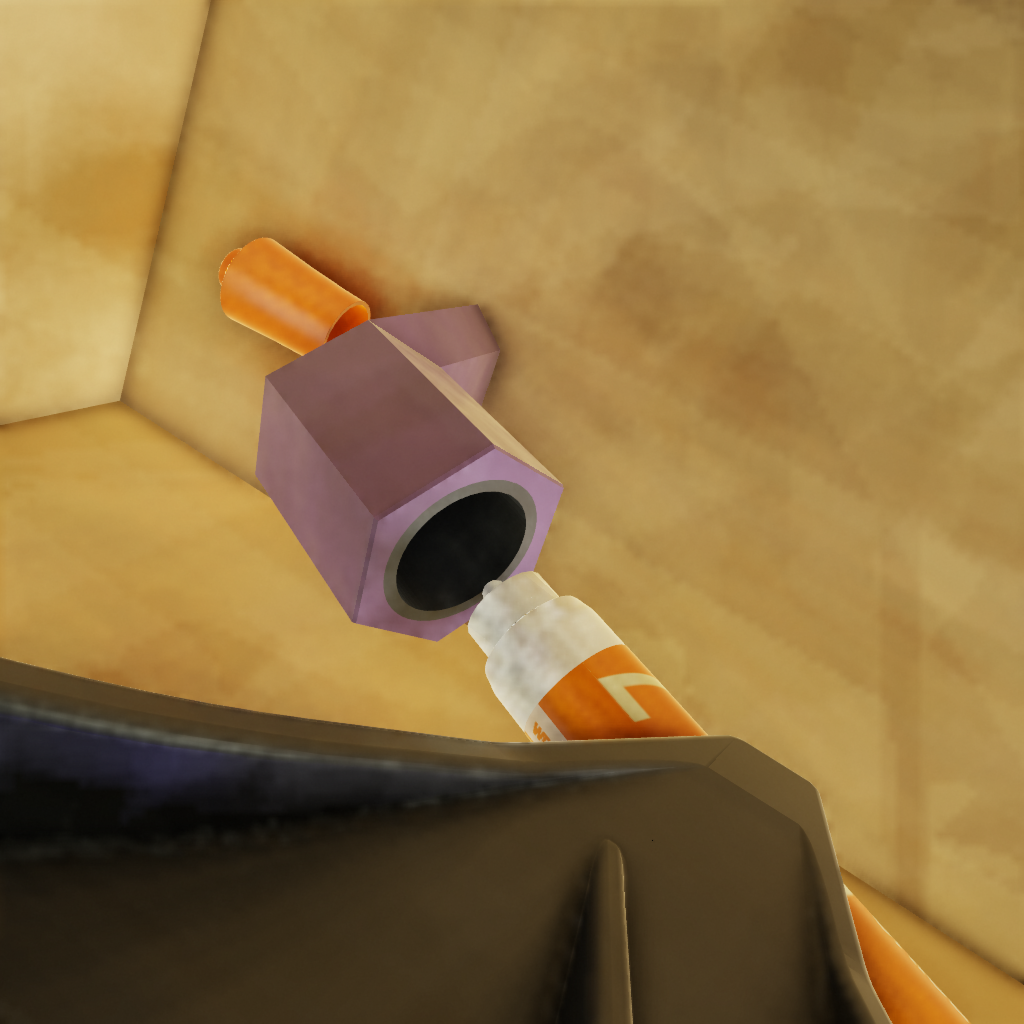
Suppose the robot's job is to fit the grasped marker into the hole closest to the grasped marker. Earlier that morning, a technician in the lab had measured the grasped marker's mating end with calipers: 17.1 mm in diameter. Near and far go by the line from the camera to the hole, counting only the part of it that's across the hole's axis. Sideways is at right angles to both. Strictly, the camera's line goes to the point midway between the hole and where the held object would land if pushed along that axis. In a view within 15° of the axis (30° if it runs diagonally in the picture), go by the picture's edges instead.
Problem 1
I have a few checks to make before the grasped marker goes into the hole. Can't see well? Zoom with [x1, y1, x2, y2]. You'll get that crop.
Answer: [250, 420, 680, 850]
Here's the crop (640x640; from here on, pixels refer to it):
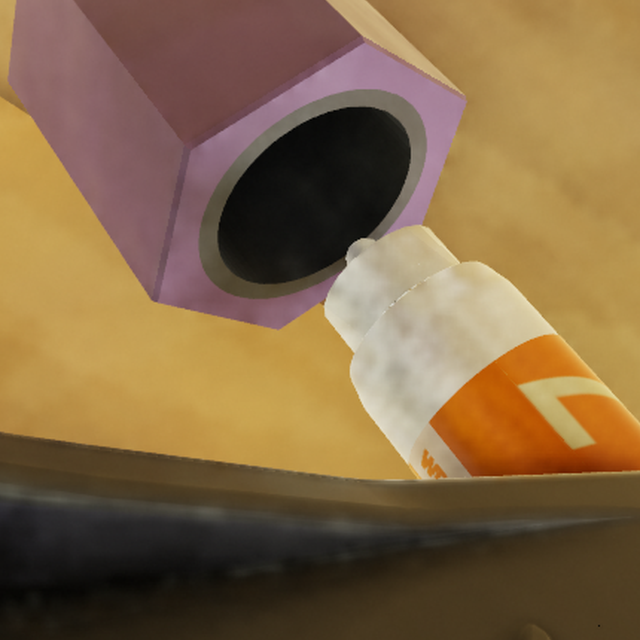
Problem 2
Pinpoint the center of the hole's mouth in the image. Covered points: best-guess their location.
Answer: (318, 198)
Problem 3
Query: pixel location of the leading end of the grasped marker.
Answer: (354, 244)
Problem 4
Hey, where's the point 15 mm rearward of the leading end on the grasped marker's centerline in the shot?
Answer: (453, 361)
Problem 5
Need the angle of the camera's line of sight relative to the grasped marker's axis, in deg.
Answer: 64.0
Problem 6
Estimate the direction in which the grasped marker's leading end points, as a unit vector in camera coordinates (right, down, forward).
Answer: [-0.59, -0.65, 0.48]
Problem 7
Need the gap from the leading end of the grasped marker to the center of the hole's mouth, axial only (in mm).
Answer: 3.4
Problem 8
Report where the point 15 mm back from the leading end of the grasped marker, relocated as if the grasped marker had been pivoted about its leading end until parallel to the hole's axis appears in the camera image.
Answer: (447, 355)
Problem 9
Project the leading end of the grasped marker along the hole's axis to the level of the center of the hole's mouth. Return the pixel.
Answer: (335, 221)
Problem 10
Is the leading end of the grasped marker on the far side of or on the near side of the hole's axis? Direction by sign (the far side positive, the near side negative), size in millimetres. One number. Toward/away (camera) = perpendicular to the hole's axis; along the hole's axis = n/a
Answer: 4.7
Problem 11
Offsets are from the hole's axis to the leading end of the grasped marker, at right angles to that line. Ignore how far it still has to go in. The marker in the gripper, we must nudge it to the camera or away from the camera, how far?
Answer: To the camera, 4.7 mm.
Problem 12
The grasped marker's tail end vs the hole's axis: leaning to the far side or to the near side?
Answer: far side
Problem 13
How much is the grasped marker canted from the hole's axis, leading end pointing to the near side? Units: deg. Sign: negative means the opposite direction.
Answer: 7.4
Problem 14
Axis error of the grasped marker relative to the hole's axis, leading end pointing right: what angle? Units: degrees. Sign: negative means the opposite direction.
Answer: 0.0
